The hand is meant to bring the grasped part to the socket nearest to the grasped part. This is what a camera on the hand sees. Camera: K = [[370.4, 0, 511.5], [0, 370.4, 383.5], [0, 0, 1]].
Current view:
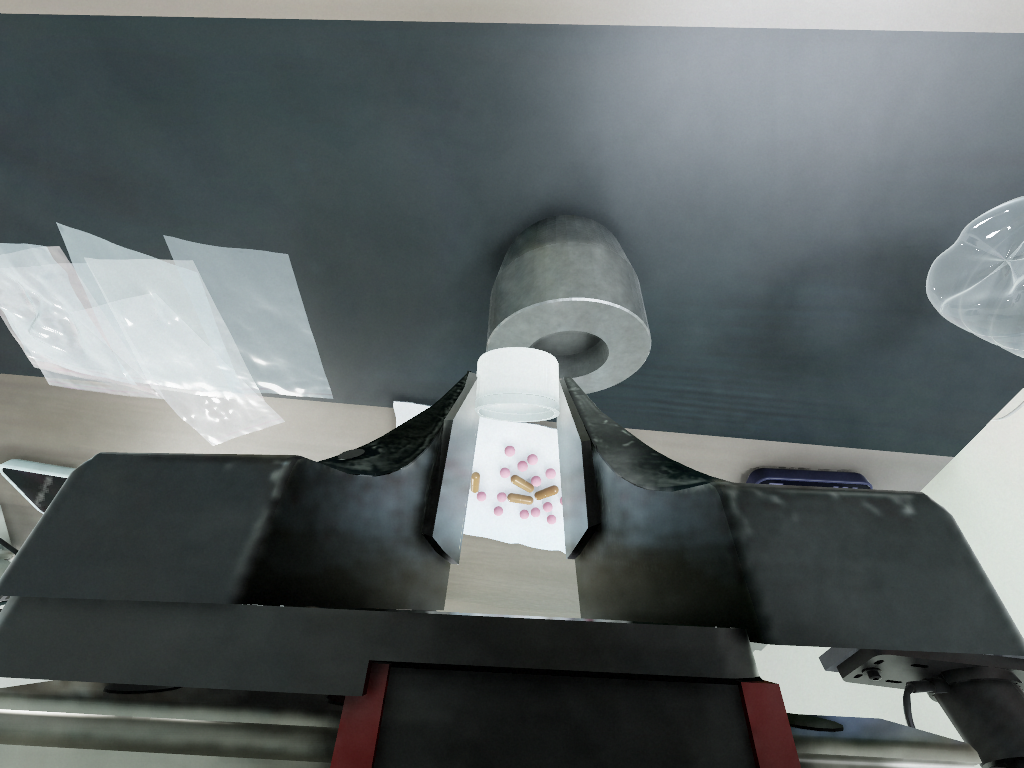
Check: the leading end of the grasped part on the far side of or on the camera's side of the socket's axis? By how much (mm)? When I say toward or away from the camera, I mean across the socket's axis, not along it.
camera's side, 4.0 mm
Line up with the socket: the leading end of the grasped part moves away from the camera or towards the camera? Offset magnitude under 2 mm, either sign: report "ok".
away
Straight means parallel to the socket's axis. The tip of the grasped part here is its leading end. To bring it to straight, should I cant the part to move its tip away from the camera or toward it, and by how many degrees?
Tip away from the camera, 14°
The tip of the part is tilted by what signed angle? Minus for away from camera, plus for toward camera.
+14°
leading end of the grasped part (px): x=517, y=361
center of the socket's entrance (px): x=566, y=356
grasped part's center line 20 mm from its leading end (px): x=516, y=410
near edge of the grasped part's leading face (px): x=514, y=345
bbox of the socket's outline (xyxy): [525, 331, 608, 378]
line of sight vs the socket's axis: 54 deg
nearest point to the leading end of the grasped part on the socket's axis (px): x=567, y=365
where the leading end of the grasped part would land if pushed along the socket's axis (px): x=518, y=352
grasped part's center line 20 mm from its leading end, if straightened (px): x=516, y=406
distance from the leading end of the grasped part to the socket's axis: 19.7 mm
